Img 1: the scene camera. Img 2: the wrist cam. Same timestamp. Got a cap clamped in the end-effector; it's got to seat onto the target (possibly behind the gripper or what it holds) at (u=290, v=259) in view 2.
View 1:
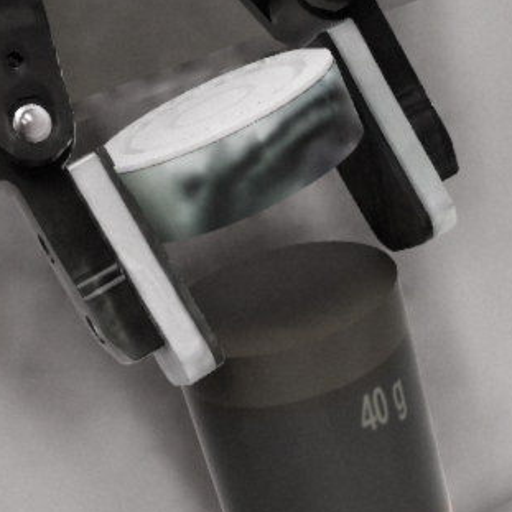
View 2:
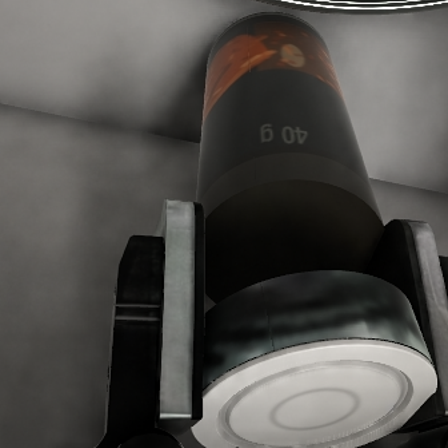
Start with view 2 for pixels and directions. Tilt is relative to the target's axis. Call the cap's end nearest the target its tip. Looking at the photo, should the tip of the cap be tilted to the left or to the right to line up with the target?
To the right.

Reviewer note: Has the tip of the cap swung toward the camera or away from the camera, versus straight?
The tip has swung 9° toward the camera.

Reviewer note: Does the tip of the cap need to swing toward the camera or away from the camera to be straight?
The tip needs to swing 9° away from the camera.
